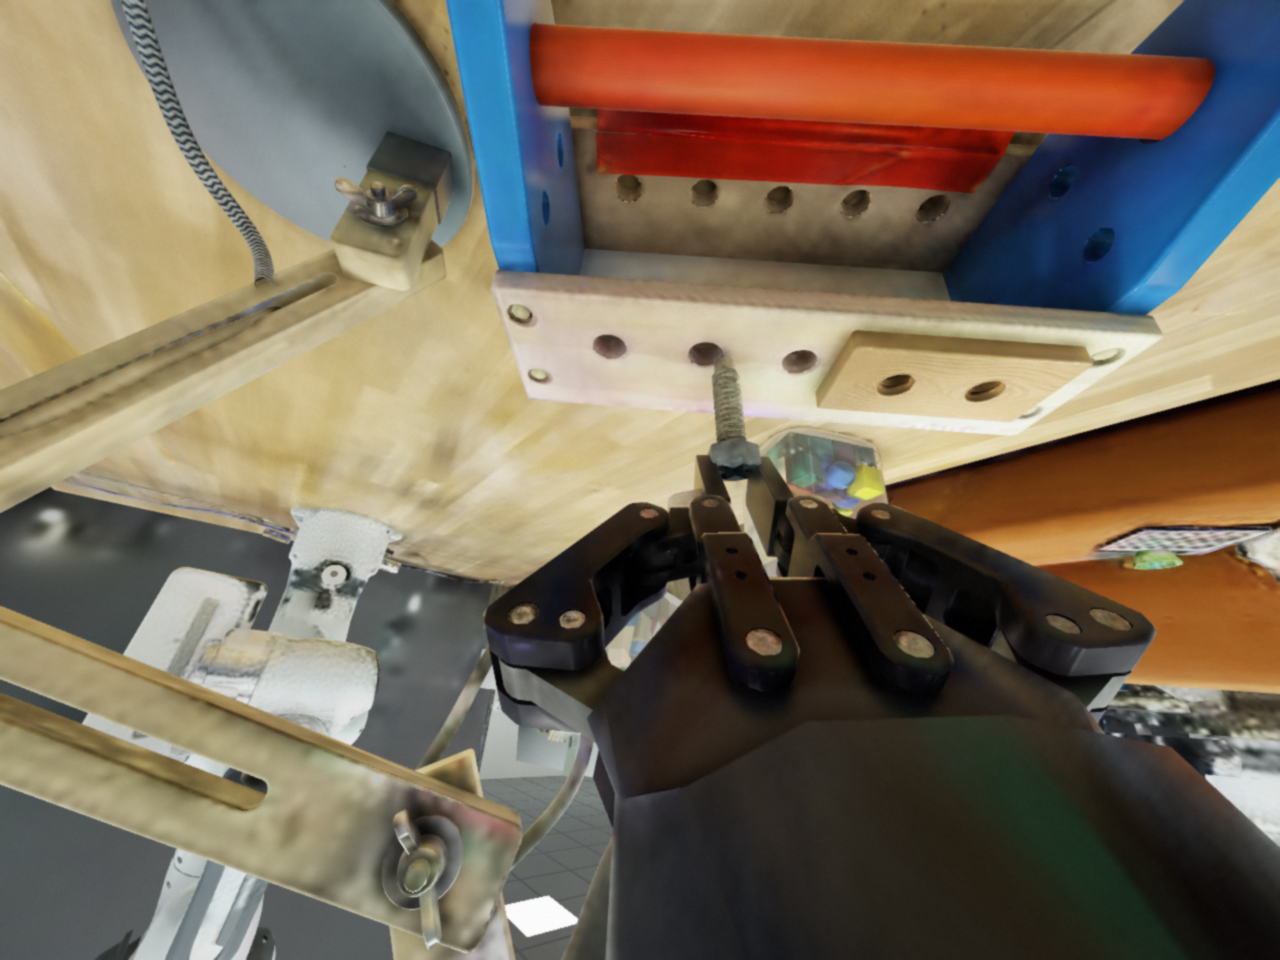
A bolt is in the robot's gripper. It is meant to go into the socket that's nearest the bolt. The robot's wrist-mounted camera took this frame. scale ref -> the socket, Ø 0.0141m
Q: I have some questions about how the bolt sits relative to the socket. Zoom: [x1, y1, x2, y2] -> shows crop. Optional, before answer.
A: [660, 320, 790, 450]
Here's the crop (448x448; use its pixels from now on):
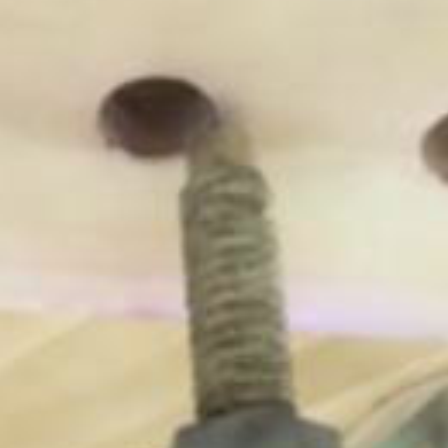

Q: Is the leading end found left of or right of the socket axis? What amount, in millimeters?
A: right, 8.0 mm

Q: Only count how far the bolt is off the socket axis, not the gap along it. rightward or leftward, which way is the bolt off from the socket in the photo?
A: rightward

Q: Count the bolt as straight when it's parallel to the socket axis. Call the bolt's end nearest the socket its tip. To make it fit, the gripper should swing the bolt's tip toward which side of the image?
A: Right

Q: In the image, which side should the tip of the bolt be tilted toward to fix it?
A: Right

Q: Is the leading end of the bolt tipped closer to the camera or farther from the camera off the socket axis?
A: closer

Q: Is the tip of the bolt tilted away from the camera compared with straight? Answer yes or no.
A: no

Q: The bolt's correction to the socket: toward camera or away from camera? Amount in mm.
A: Toward camera, 2.1 mm.

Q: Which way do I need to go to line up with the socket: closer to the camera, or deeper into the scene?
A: Closer to the camera.
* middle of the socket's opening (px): (155, 119)
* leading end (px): (220, 146)
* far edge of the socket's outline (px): (156, 158)
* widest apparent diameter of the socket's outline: 116 px
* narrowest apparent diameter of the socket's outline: 79 px
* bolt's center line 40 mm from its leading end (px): (246, 435)
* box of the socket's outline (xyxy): [97, 78, 213, 157]
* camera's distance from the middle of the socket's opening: 19.6 cm
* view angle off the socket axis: 48°
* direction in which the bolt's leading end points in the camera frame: [0.00, -0.92, 0.40]
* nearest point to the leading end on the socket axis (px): (154, 137)
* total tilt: 5°
